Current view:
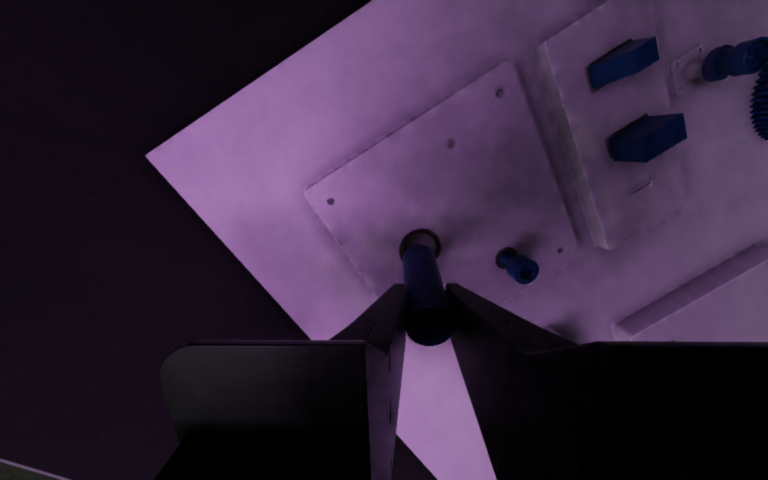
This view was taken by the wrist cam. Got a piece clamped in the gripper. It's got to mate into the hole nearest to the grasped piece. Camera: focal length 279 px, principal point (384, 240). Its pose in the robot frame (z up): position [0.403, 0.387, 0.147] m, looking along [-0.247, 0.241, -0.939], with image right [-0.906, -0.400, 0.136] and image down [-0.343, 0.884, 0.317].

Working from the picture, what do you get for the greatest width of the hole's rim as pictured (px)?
34

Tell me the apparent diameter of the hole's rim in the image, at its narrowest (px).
30

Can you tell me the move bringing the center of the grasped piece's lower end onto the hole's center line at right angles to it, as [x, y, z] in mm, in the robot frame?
[-1.4, -3.0, 0.0]

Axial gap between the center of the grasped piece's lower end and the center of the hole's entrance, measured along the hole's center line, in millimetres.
7 mm

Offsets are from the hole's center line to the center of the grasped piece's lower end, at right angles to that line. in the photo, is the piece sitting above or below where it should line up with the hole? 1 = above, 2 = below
2

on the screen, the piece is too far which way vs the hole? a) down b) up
a

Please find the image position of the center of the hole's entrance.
(420, 249)

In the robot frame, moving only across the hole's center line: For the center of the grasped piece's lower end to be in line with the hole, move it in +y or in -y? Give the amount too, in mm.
3 mm -y

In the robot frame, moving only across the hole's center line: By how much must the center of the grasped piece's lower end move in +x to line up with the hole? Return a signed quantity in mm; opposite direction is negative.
-1

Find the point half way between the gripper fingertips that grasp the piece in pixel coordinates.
(420, 296)

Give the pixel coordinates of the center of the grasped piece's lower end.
(418, 258)

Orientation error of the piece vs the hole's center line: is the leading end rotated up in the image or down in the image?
up

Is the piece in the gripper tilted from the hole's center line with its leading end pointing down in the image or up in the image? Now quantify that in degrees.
5.2° up

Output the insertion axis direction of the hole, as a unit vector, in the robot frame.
[0.00, 0.00, -1.00]

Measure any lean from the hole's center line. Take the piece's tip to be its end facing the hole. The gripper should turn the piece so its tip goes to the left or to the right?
So the tip goes to the left.

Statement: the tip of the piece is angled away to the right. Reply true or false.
true

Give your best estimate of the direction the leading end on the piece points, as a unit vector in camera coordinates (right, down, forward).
[0.03, -0.40, 0.91]
